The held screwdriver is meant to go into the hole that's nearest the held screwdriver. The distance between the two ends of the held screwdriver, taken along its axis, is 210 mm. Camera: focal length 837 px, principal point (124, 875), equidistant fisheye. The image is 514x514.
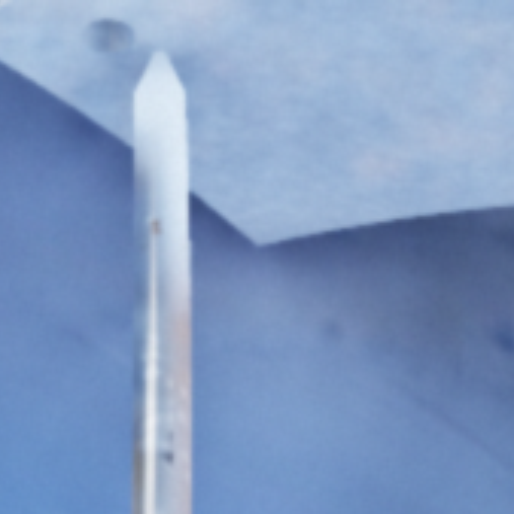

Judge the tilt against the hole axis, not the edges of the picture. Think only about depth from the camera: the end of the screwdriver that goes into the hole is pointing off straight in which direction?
Away from the camera
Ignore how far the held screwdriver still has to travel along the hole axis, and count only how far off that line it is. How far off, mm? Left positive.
-6.3 mm
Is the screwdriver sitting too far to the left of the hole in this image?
No
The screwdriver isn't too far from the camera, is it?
Yes, it is.
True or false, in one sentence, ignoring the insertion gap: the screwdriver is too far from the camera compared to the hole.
True, it is too far from the camera.
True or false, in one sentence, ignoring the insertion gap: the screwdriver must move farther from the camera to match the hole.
False, it must not move farther from the camera.
